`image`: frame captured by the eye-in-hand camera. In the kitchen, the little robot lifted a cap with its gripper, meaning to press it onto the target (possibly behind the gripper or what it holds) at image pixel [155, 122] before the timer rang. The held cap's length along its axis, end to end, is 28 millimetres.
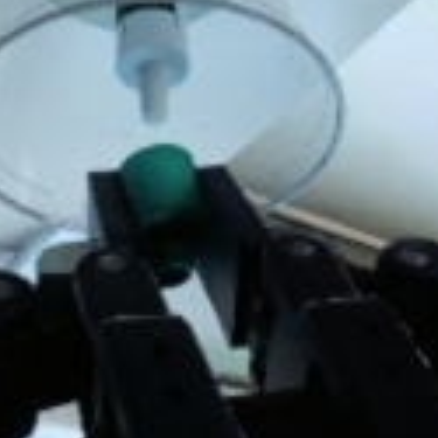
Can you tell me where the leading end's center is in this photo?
(155, 169)

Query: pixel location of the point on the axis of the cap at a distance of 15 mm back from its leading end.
(162, 225)

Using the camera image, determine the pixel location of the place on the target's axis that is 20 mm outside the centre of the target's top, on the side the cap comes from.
(157, 197)

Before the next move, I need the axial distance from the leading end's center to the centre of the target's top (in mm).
13.0

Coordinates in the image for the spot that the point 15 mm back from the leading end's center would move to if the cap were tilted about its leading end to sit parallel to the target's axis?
(156, 229)

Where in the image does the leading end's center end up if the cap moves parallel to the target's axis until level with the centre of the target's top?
(153, 121)

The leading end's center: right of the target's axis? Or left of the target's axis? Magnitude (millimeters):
0.4 mm left

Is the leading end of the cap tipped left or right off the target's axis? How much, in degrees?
5° left

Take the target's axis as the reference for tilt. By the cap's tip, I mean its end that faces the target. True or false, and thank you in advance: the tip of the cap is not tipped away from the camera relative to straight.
False

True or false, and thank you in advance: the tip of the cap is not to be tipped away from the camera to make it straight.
True
